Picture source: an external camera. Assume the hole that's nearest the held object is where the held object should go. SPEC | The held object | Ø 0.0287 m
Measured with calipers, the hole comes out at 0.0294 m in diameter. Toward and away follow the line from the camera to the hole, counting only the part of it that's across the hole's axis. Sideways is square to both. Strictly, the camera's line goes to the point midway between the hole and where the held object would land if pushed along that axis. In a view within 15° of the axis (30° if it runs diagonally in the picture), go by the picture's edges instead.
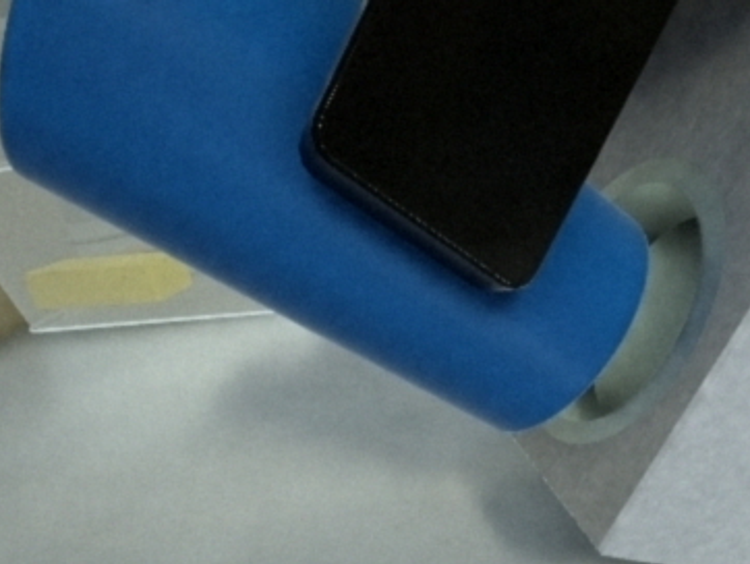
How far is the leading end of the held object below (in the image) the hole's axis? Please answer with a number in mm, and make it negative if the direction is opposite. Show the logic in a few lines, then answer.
Leading end at [557, 329], hole at [604, 306]
Gap along the axis ≈ 5.7 mm
Pushed straight in, it lands at [593, 341]
Its miss has a component of 36.6 px down in the image
Scale that way ≈ 8.42 px/mm
Offset = 36.6 / 8.42 = 4.3 mm
=> 4.3
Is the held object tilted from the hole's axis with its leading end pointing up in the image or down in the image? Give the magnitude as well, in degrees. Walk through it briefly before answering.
Leading end at [557, 329]
50 mm back along its center line: [156, 69]
If it were straight, that would be at [121, 189]
The difference has a component of 128.3 px up in the image
At about 11.86 px/mm, that's 128.3 / 11.86 = 10.8 mm
Its rear end leans asin(10.8 / 50) = 12° that way, so its leading end points down in the image
=> Down, 12°
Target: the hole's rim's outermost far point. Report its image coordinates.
[548, 290]
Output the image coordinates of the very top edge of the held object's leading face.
[625, 219]
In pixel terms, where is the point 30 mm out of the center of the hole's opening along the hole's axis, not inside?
[385, 229]
